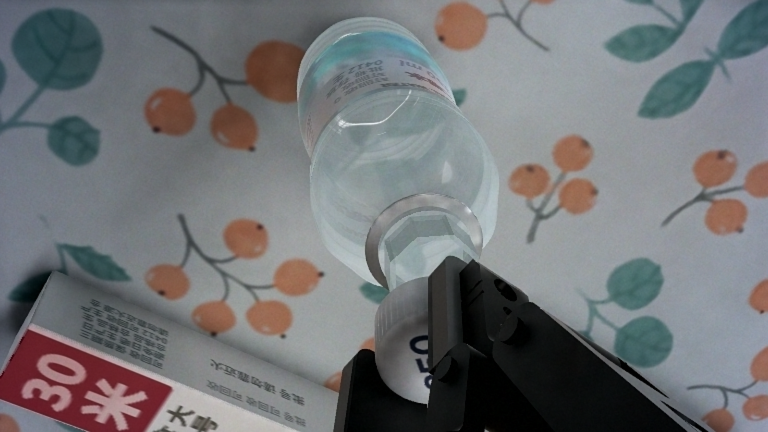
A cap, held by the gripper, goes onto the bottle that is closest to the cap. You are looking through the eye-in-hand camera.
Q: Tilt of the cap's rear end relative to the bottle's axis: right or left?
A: Left
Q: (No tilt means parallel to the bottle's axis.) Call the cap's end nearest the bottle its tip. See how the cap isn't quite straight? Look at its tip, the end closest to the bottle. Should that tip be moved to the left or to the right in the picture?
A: Left
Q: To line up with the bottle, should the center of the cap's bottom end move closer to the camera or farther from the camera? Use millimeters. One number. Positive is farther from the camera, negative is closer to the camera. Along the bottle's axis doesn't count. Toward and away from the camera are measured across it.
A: -10.0
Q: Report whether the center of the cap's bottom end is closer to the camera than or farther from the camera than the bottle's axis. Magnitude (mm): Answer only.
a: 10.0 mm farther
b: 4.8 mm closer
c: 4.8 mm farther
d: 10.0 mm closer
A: a
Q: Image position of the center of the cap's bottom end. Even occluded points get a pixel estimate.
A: (432, 323)
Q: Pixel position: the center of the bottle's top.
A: (434, 275)
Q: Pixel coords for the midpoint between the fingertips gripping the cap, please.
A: (427, 345)
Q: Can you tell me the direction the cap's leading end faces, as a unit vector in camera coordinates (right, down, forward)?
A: [-0.03, -0.49, 0.87]
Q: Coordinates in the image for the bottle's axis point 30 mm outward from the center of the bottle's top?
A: (459, 345)
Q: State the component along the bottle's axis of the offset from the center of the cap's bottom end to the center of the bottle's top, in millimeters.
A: 5.7
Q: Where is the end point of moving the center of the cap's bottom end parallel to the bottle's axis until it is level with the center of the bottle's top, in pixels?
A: (428, 311)
